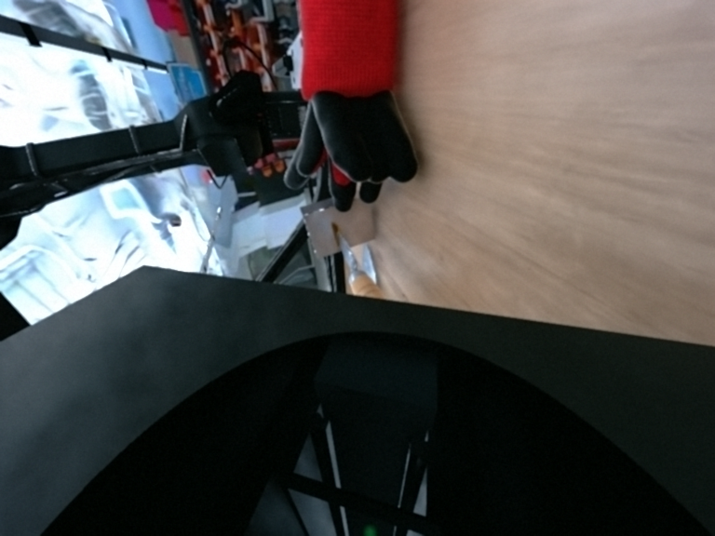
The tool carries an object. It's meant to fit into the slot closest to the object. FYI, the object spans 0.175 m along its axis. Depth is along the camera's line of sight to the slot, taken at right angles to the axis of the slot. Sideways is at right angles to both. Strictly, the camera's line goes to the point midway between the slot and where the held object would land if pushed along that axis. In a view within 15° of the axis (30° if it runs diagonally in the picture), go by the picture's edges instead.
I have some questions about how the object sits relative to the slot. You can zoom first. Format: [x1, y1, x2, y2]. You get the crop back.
[300, 210, 400, 310]
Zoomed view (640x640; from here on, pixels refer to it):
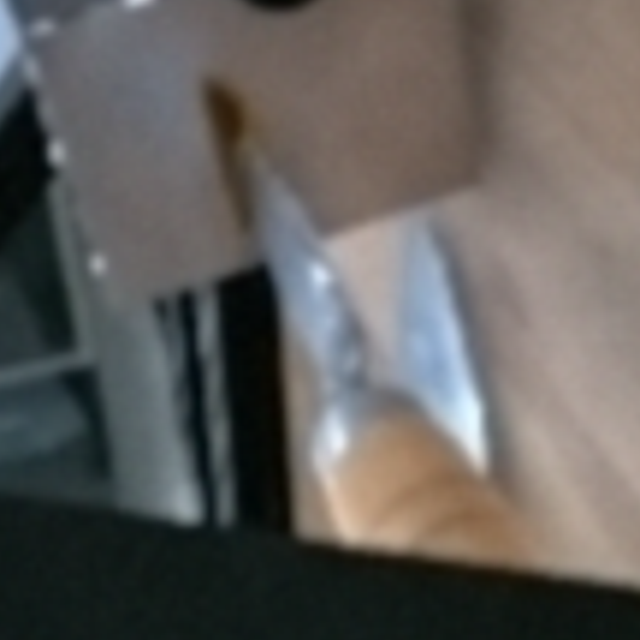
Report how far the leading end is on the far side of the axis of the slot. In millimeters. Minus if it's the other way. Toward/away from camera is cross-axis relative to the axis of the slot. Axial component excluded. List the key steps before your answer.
Leading end at [237, 158], slot at [244, 153]
Gap along the axis ≈ 2.0 mm
Pushed straight in, it lands at [234, 152]
Its miss has a component of 6.1 px towards the camera
Scale that way ≈ 5.54 px/mm
Offset = 6.1 / 5.54 = 1.1 mm
Answer: -1.1
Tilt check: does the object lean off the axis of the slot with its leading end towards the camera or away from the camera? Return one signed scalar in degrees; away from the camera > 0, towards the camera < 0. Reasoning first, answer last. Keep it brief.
Leading end at [237, 158]
50 mm back along its center line: [334, 310]
If it were straight, that would be at [335, 328]
The difference has a component of 15.6 px towards the camera
At about 6.05 px/mm, that's 15.6 / 6.05 = 2.6 mm
Its rear end leans asin(2.6 / 50) = 3° that way, so its leading end points away from the camera
Answer: 3
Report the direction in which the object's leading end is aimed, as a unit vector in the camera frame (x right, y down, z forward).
[-0.32, -0.50, 0.80]
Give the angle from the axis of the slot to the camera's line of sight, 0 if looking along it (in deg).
31
